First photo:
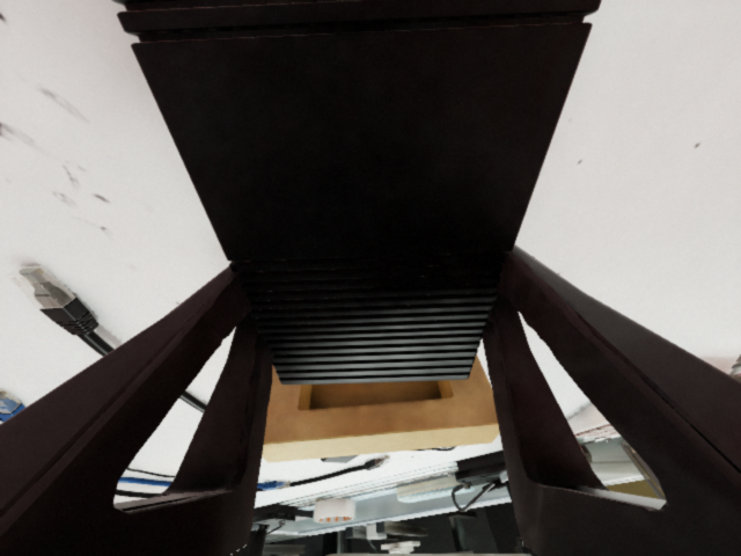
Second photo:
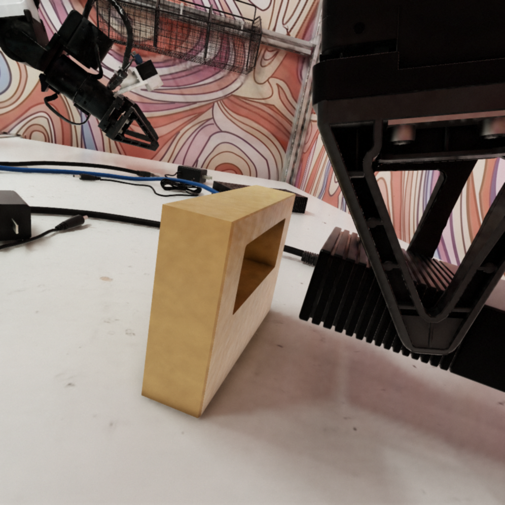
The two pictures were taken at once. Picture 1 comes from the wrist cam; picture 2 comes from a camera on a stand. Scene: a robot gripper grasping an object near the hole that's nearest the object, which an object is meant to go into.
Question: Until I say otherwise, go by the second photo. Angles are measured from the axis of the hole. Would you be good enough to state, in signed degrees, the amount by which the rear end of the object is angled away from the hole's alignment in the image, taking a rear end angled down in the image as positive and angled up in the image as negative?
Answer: +3°
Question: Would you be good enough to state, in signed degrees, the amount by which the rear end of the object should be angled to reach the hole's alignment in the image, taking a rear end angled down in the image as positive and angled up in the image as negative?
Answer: -3°
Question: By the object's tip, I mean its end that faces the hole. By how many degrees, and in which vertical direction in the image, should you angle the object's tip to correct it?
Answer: 3° down
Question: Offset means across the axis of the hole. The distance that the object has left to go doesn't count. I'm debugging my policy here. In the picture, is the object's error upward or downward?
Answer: Upward
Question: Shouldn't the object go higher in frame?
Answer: No
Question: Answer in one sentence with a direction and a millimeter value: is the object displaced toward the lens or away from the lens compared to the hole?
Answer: It is displaced 1.6 mm toward the lens.
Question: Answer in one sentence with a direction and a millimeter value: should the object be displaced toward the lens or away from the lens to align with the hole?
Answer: It should be displaced 1.6 mm away from the lens.
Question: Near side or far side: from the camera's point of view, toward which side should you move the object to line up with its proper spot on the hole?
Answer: Far side
